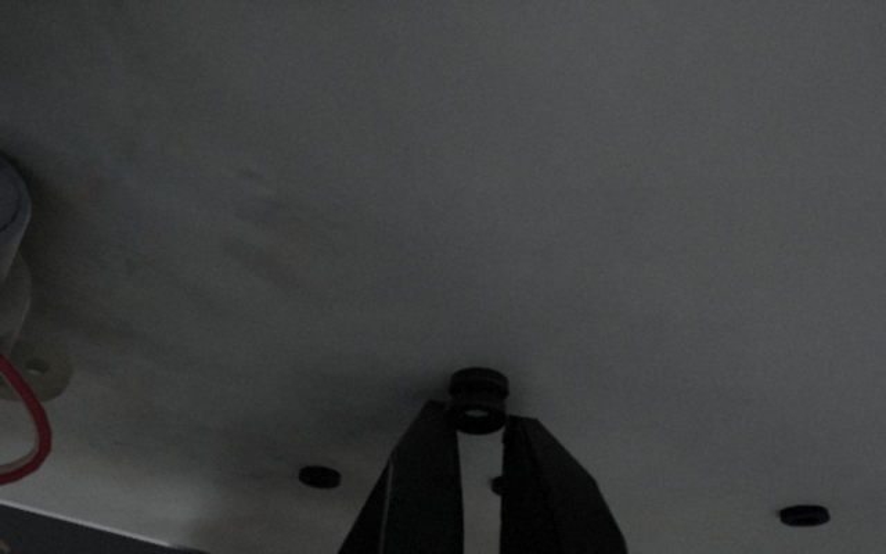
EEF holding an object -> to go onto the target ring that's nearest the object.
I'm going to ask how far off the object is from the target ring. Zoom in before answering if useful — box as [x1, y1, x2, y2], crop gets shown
[410, 320, 550, 460]
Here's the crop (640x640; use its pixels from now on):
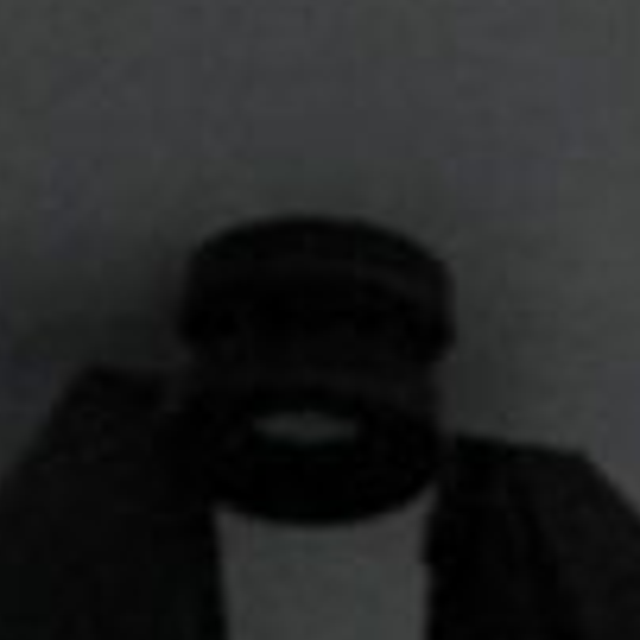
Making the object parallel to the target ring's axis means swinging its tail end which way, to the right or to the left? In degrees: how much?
1° left
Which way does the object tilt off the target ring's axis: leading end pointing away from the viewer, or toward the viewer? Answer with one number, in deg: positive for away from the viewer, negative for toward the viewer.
7
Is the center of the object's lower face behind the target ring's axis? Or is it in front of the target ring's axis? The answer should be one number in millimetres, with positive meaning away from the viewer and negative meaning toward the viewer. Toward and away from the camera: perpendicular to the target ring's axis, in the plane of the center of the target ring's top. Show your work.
Leading end at [306, 402], target ring at [314, 335]
Gap along the axis ≈ 1.7 mm
Pushed straight on, it lands at [308, 356]
Its miss has a component of 20.9 px away from the viewer
Scale that way ≈ 13.34 px/mm
Offset = 20.9 / 13.34 = 1.6 mm
Answer: 1.6
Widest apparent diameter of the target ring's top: 278 px
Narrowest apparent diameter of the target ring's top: 128 px
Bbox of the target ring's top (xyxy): [177, 268, 455, 397]
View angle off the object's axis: 58°
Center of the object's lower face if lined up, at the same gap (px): [312, 382]
